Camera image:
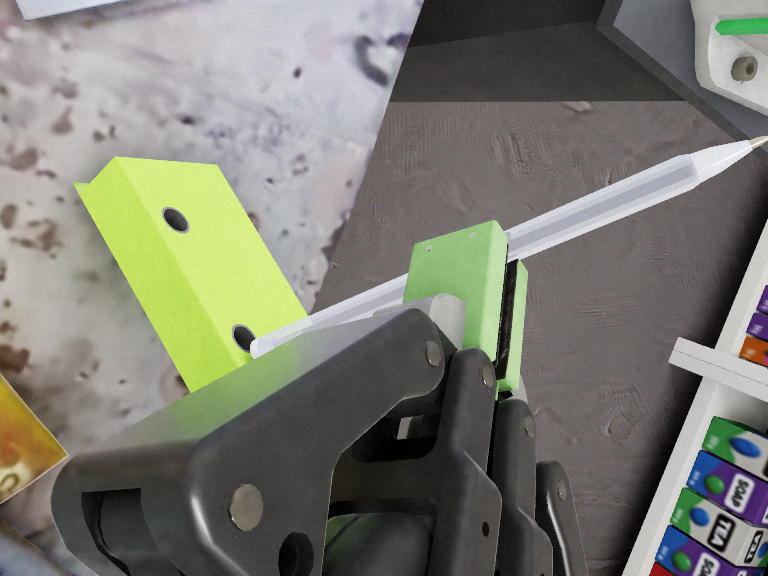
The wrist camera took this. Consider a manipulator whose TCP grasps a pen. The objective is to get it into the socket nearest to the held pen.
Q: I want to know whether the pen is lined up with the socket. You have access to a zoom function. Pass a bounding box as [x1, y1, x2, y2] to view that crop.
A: [170, 260, 310, 400]
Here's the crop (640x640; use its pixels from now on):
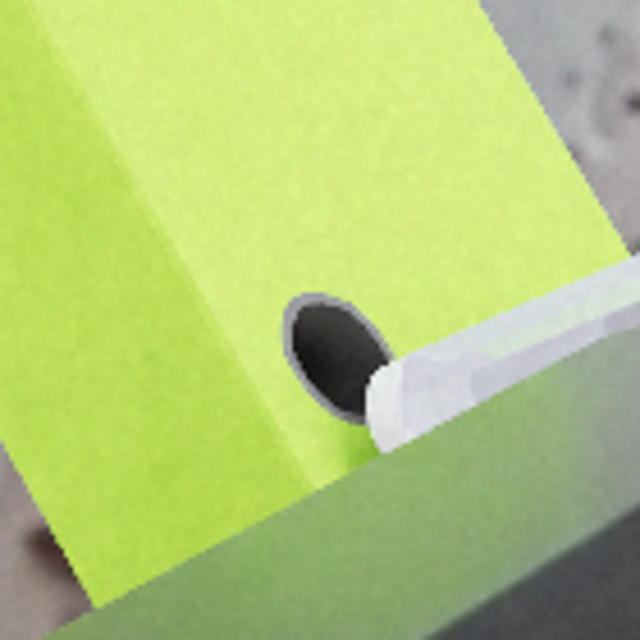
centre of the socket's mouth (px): [342, 358]
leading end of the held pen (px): [400, 424]
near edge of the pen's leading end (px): [369, 447]
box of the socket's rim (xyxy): [291, 303, 392, 415]
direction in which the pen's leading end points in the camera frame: [-0.84, 0.36, 0.42]
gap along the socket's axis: 3.2 mm
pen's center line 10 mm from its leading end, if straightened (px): [504, 347]
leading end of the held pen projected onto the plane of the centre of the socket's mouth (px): [367, 448]

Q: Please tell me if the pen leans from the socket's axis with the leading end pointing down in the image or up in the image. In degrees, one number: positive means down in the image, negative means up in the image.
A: -11

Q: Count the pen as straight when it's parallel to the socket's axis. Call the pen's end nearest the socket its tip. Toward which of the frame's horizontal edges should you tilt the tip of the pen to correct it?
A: Toward the bottom edge

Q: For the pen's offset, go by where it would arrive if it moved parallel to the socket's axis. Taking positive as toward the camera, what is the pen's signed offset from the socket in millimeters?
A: +3.7 mm

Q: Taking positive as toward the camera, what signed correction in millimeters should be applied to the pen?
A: -3.7 mm
